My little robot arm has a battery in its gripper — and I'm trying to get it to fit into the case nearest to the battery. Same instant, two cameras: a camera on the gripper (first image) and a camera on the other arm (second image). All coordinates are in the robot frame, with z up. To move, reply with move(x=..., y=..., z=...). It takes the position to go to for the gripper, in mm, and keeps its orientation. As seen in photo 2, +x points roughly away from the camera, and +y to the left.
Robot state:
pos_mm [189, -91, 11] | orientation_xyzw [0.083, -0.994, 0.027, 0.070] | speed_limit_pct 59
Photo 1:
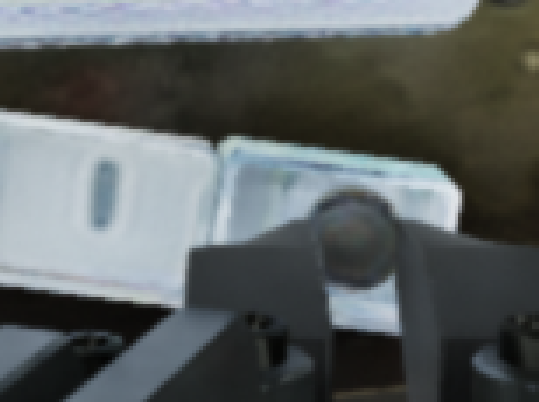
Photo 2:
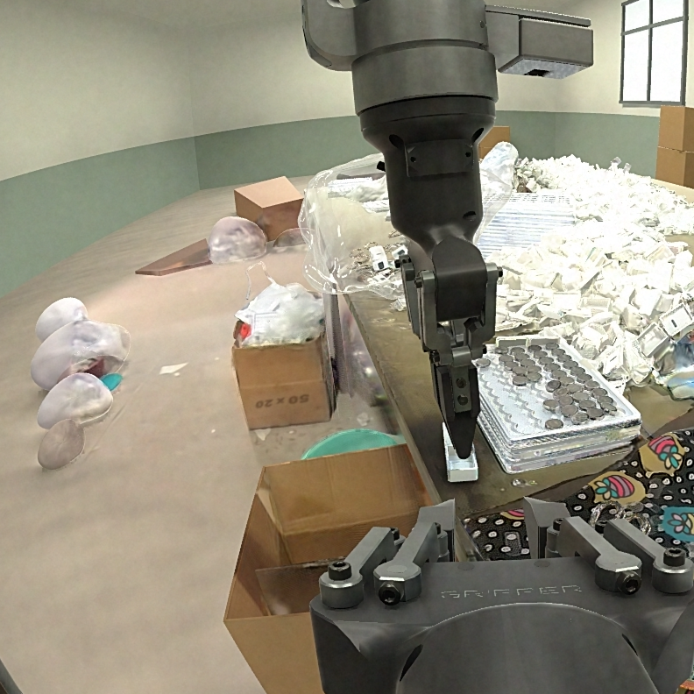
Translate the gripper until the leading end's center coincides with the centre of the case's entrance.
move(x=190, y=-89, z=8)
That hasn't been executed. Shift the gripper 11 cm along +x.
move(x=299, y=-91, z=11)
